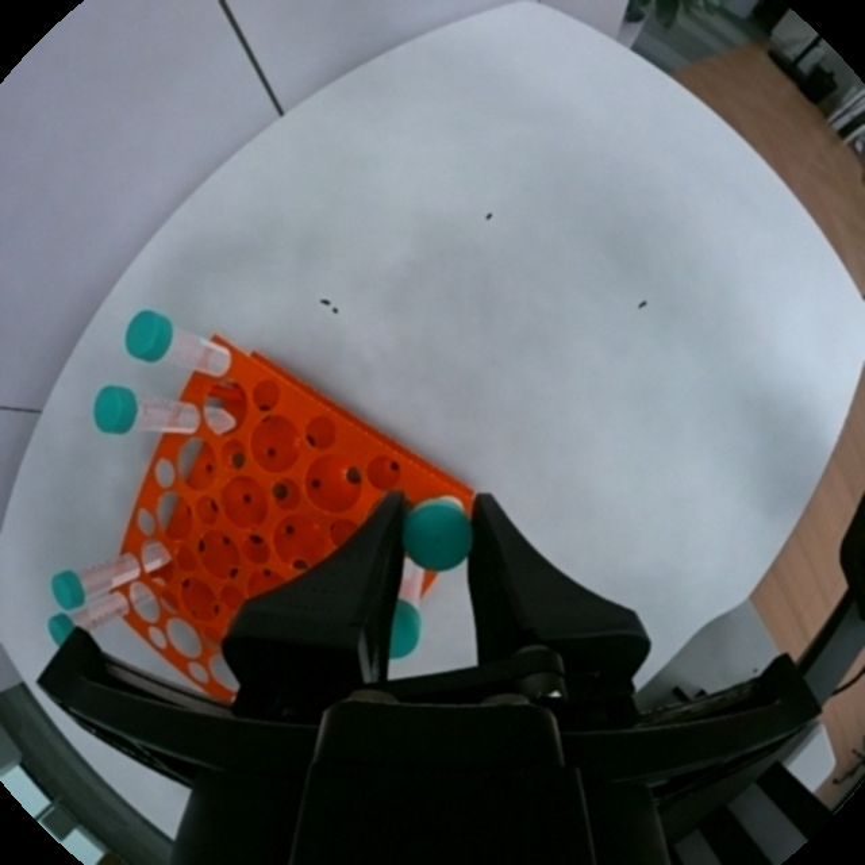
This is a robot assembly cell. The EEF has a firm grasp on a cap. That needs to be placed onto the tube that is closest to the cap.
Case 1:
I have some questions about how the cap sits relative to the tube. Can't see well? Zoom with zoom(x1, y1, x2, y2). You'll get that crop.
zoom(360, 430, 540, 610)
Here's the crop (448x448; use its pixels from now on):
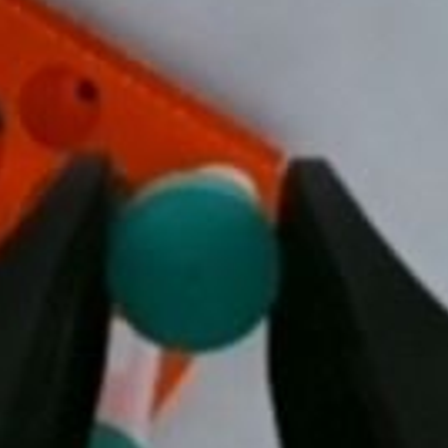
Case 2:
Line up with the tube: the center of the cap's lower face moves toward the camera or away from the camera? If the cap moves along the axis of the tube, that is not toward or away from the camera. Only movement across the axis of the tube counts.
Away
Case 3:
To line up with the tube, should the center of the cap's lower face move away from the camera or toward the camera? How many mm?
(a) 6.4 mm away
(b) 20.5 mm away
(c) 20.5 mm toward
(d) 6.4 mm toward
a
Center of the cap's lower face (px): [193, 254]
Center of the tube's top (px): [221, 301]
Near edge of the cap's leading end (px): [191, 170]
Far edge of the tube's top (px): [222, 363]
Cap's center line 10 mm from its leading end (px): [193, 272]
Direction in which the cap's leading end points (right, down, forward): [0.01, 0.04, 1.00]
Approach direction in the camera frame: [0.02, 0.02, 1.00]
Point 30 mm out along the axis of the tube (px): [227, 387]
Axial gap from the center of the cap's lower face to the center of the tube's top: 0.3 mm
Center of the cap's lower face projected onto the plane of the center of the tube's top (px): [193, 253]
